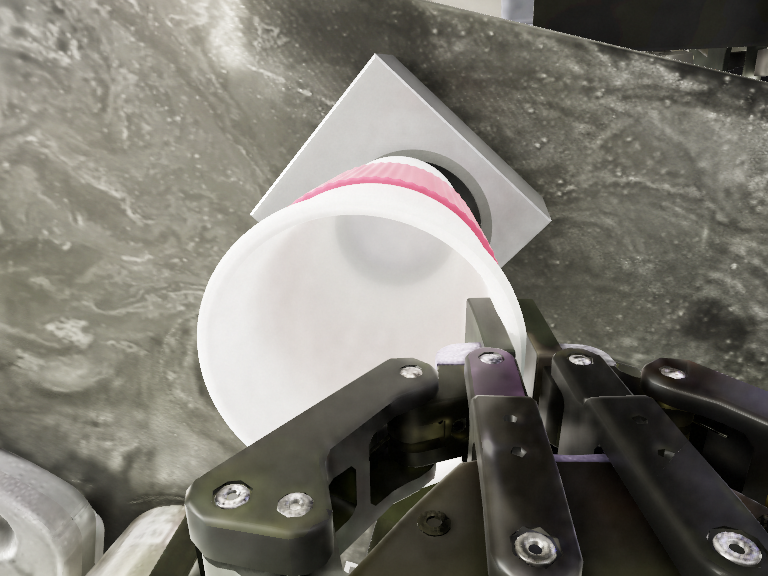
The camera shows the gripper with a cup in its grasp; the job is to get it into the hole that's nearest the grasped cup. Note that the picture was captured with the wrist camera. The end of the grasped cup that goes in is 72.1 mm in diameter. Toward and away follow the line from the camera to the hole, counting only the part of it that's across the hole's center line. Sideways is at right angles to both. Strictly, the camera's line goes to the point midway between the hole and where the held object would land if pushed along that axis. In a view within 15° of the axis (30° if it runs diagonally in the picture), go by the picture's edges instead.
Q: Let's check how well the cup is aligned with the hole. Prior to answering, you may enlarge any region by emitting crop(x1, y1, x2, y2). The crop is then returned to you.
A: crop(180, 60, 600, 480)
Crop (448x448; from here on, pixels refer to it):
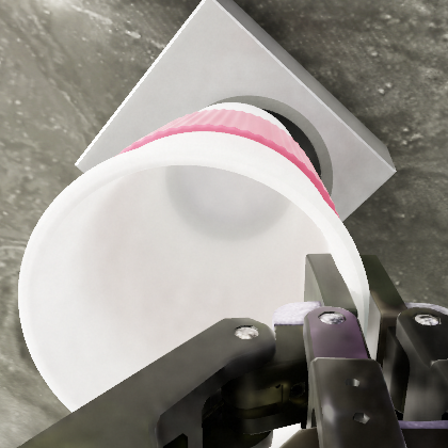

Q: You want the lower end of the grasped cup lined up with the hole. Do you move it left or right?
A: Right

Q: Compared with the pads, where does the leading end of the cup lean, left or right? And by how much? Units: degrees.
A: Right, 4 deg
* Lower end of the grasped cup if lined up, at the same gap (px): (247, 181)
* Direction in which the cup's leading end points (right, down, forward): [0.09, -0.35, 0.93]

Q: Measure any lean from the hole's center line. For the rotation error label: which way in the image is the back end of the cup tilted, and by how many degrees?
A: Right, 4°

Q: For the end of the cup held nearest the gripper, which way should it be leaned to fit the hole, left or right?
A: left
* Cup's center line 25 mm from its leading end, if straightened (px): (223, 185)
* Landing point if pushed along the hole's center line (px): (233, 169)

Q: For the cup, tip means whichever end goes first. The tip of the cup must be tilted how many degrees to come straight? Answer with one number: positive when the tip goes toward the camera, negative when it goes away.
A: +3°
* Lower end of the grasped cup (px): (232, 171)

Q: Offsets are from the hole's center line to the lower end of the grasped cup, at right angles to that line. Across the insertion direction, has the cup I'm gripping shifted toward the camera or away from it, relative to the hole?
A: It has shifted toward the camera.

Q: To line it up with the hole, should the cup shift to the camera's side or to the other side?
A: the other side
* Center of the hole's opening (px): (248, 179)
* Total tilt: 5 deg
